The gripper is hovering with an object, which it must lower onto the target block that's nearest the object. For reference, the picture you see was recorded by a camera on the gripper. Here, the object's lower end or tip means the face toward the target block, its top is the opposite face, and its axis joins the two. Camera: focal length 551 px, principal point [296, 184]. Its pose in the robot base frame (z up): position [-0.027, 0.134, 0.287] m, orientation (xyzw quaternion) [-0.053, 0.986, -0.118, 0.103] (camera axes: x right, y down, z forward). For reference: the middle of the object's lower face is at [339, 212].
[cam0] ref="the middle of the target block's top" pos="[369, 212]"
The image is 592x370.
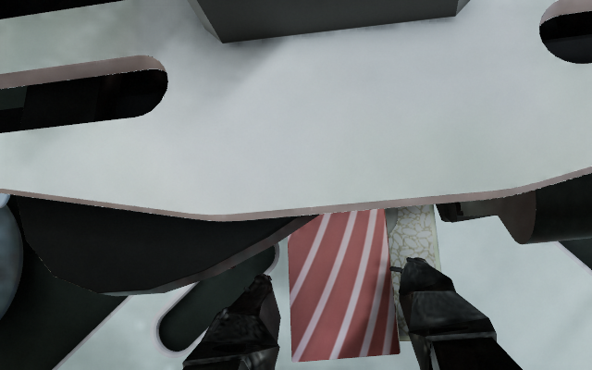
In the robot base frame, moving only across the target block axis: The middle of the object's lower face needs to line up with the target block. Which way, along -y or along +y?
-y
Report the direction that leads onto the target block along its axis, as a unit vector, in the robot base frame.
[0.00, 0.00, -1.00]
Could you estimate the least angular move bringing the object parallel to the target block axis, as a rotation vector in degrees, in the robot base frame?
[-5, -1, 0]
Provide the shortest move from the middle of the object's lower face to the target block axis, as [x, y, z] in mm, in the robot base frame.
[-7.2, -2.3, 0.0]
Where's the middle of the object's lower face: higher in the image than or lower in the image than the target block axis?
Lower
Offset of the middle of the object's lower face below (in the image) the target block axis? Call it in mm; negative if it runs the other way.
+1.4
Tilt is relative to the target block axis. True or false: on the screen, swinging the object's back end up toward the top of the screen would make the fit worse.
True
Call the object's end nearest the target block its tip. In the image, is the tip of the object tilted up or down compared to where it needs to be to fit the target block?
down
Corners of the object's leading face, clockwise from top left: [289, 96], [373, 84], [400, 355], [300, 360]
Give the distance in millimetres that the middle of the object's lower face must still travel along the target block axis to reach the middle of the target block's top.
Hard to tell when looking along the axis: about 0 to 12 mm. A side view would settle it.
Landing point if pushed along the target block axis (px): [342, 217]
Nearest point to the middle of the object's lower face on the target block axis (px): [367, 206]
